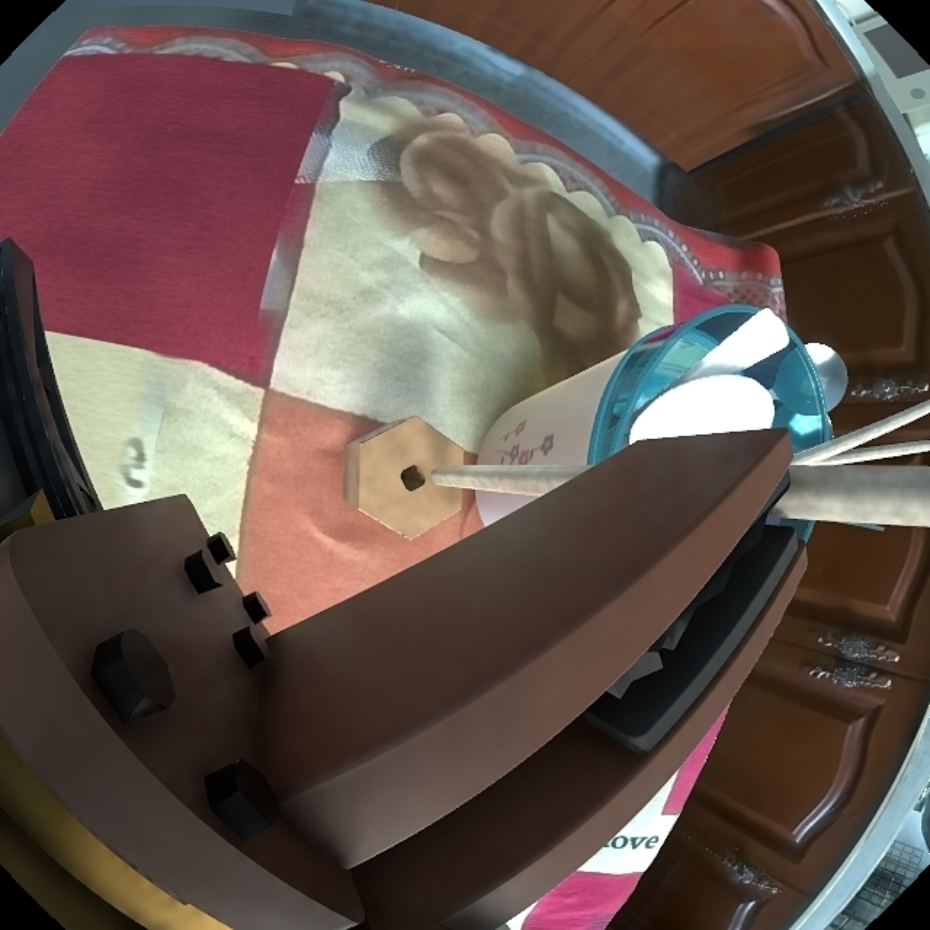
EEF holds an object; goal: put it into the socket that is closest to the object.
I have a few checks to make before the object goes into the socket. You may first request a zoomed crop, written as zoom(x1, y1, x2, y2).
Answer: zoom(360, 380, 510, 530)
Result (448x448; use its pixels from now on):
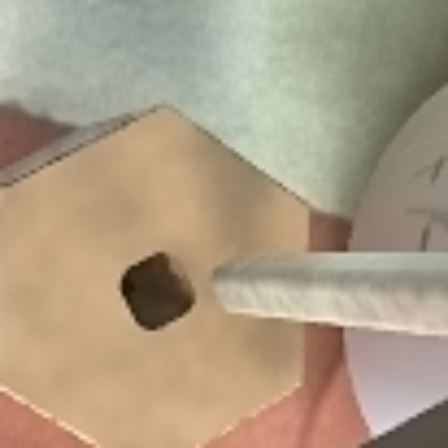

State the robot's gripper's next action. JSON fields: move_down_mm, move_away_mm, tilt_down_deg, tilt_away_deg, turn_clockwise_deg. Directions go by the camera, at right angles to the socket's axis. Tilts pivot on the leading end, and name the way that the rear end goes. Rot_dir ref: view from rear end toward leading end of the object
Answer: {"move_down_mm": 2.5, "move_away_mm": -8.6, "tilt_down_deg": 1, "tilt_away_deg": 1, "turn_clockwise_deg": 0}

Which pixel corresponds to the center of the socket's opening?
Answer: (157, 291)

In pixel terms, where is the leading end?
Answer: (236, 283)

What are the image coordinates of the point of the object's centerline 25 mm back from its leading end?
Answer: (311, 287)

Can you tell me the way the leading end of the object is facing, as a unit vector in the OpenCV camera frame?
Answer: [-0.40, 0.00, 0.92]

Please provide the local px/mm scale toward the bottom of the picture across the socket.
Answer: 7.4

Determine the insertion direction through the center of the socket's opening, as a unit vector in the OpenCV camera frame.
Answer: [-0.42, -0.02, 0.91]

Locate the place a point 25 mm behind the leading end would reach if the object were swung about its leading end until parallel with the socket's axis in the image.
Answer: (314, 292)

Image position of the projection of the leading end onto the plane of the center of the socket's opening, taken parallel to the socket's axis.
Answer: (218, 281)
